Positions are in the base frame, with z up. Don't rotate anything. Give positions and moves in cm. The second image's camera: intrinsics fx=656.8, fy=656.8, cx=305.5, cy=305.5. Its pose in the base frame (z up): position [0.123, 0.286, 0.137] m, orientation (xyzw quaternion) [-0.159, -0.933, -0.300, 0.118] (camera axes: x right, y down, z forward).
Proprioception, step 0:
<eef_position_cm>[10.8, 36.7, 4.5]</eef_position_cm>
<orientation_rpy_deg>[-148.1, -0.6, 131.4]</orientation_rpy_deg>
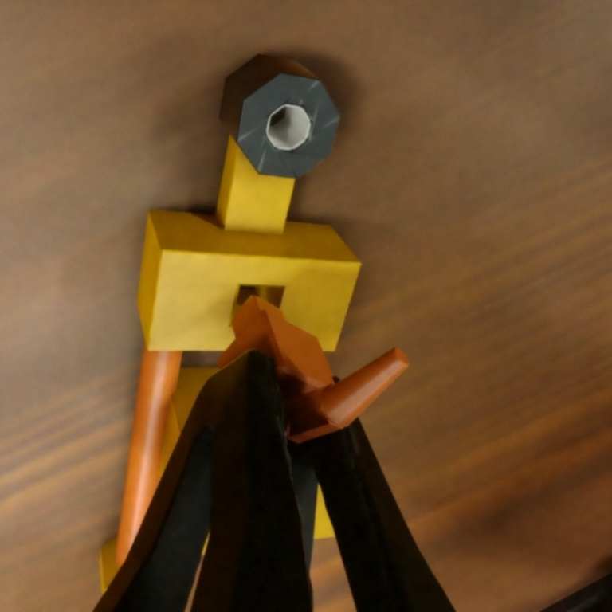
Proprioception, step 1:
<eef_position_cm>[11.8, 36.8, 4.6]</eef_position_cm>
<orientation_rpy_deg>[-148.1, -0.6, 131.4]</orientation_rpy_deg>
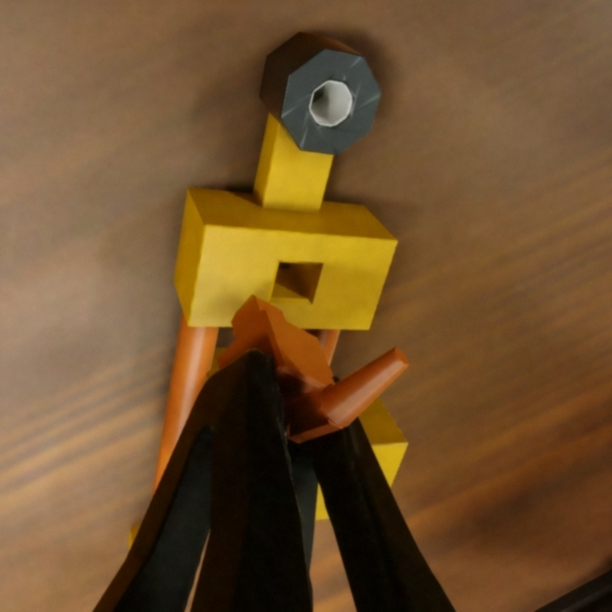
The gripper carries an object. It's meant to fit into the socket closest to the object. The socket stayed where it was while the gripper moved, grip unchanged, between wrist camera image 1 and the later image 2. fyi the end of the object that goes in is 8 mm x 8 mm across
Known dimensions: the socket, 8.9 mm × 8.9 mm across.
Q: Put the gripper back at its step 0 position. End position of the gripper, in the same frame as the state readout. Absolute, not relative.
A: [10.8, 36.7, 4.5]
